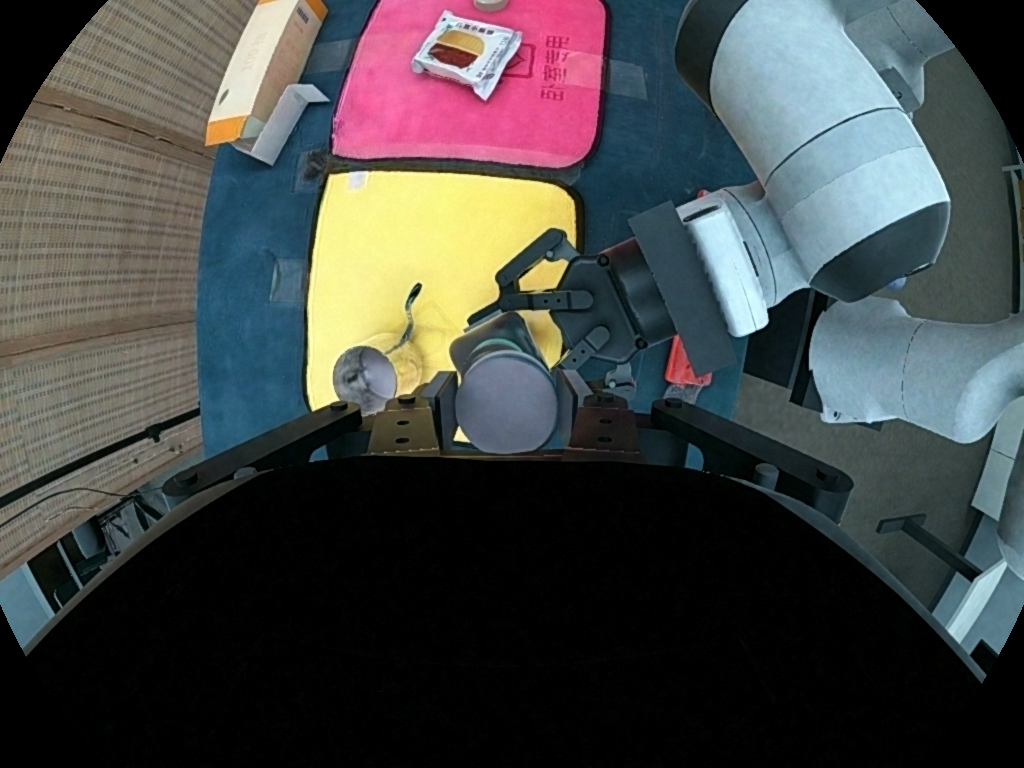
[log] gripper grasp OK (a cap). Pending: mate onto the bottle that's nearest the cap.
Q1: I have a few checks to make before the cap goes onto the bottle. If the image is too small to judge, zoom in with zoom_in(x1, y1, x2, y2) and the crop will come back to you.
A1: zoom_in(430, 320, 580, 470)
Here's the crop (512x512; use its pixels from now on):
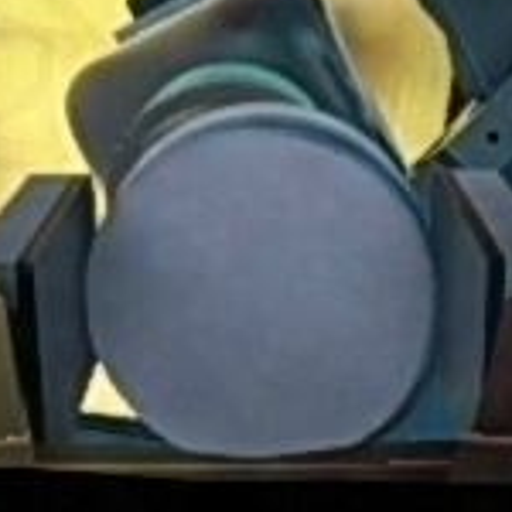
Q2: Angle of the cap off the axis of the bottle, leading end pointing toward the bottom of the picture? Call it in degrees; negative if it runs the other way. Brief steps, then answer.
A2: Leading end at (265, 263)
20 mm back along its center line: (263, 303)
If it were straight, that would be at (261, 307)
The difference has a component of 4.8 px toward the top of the picture
At about 9.04 px/mm, that's 4.8 / 9.04 = 0.5 mm
Its back end leans asin(0.5 / 20) = 1° that way, so its leading end points toward the bottom of the picture
So: 1
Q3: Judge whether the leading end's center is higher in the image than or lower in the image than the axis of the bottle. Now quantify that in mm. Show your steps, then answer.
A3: Leading end at (265, 263), bottle at (217, 228)
Gap along the axis ≈ 27.9 mm
Pushed straight on, it lands at (269, 216)
Its miss has a component of 12.7 px toward the top of the picture
Scale that way ≈ 6.87 px/mm
Offset = 12.7 / 6.87 = 1.8 mm
So: higher, 1.8 mm
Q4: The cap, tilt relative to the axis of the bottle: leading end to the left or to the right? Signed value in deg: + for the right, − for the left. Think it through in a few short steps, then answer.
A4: Leading end at (265, 263)
20 mm back along its center line: (263, 303)
If it were straight, that would be at (261, 307)
The difference has a component of 2.0 px to the right
At about 9.39 px/mm, that's 2.0 / 9.39 = 0.2 mm
Its back end leans asin(0.2 / 20) = 1° that way, so its leading end points to the left
So: -1
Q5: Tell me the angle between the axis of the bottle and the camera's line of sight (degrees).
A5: 13°
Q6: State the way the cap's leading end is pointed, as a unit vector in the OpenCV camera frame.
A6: [0.00, -0.18, 0.98]
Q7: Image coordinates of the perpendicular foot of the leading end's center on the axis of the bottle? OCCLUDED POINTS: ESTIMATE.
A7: (204, 277)
